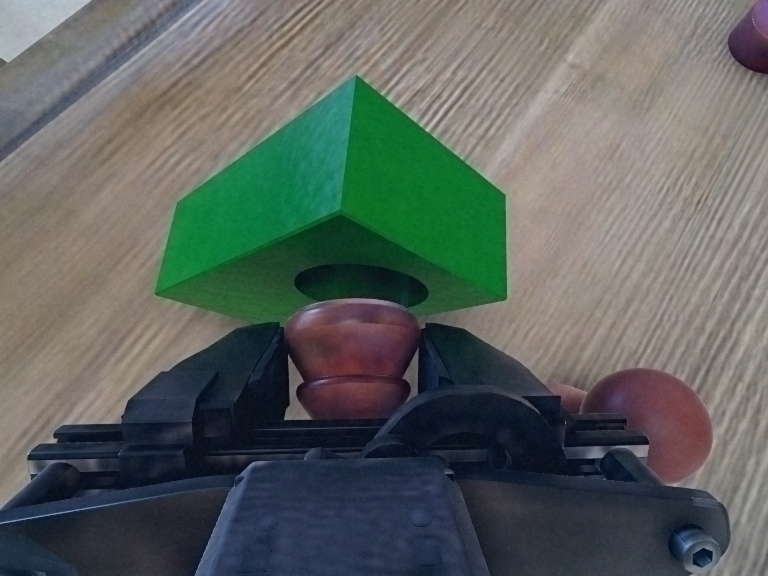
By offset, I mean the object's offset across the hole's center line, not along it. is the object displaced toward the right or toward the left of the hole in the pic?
toward the left
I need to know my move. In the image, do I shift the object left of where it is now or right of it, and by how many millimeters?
Right of it, 1.8 mm
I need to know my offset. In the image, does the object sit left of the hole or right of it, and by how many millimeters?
Left of it, 1.8 mm
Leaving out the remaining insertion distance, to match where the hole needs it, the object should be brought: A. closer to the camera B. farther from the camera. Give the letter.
B
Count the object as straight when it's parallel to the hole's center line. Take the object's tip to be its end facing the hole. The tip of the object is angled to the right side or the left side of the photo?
It is angled to the left side.
